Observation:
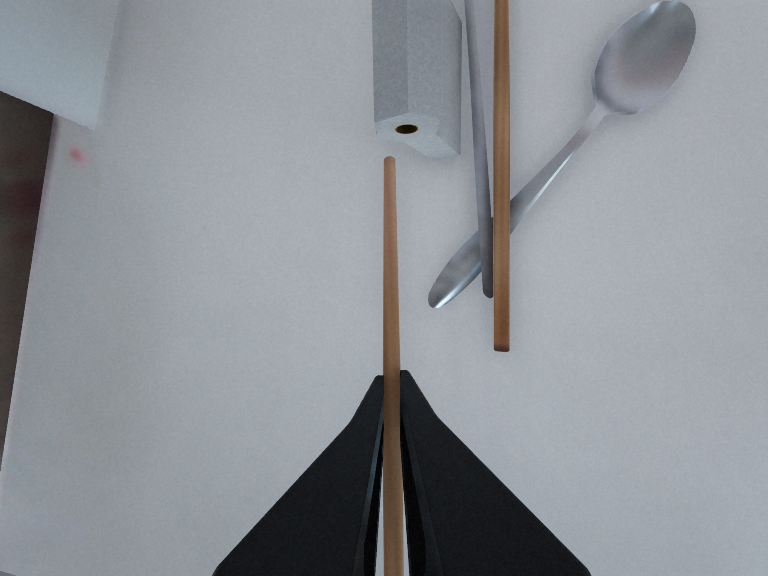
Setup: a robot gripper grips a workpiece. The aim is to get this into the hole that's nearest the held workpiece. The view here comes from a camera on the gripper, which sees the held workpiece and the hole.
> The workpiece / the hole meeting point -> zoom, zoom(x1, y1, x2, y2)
zoom(310, 100, 450, 240)
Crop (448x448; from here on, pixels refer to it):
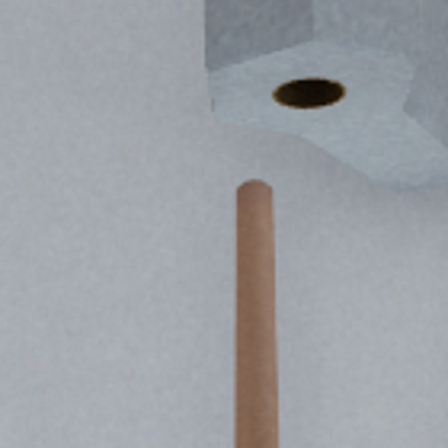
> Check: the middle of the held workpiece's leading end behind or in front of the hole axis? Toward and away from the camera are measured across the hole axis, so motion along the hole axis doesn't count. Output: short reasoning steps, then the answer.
Leading end at [254, 185], hole at [309, 94]
Gap along the axis ≈ 11.9 mm
Pushed straight in, it lands at [252, 80]
Its miss has a component of 15.4 px toward the viewer
Scale that way ≈ 3.52 px/mm
Offset = 15.4 / 3.52 = 4.4 mm
Answer: In front
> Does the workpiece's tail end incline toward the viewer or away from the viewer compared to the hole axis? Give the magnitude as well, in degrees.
Toward, 7 degrees
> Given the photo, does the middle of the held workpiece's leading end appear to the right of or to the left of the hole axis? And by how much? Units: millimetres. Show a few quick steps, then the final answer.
Leading end at [254, 185], hole at [309, 94]
Gap along the axis ≈ 11.9 mm
Pushed straight in, it lands at [252, 80]
Its miss has a component of 56.5 px to the left
Scale that way ≈ 8.3 px/mm
Offset = 56.5 / 8.3 = 6.8 mm
Answer: Left, 6.8 mm
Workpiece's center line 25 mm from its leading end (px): [256, 393]
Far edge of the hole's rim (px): [308, 107]
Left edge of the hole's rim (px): [275, 95]
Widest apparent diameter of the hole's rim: 68 px
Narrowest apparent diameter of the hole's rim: 28 px
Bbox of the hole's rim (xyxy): [275, 79, 343, 107]
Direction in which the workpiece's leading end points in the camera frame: [-0.01, -1.00, 0.01]
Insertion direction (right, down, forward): [-0.02, -0.99, -0.11]
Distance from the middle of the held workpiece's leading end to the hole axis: 8.1 mm
